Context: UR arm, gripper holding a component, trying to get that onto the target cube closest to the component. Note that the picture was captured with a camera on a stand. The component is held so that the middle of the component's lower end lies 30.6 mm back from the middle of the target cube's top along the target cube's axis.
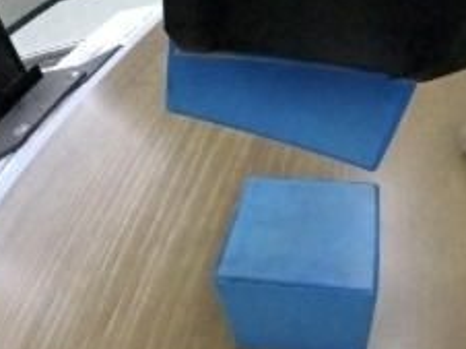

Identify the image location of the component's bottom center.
(285, 90)
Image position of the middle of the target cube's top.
(302, 225)
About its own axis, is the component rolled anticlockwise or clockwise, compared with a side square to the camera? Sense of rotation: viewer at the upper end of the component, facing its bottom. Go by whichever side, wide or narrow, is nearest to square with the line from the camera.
Clockwise
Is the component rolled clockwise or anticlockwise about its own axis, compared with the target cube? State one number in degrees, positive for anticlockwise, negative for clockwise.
-1
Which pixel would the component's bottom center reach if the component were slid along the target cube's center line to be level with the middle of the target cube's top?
(301, 230)
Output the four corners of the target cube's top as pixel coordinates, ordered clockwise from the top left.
(244, 174), (380, 179), (379, 294), (209, 280)
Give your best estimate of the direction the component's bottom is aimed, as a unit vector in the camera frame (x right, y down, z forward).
[-0.15, 0.59, 0.79]
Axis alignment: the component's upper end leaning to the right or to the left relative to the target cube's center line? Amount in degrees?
Right, 19°
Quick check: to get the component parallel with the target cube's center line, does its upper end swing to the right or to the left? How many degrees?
Left, 19°
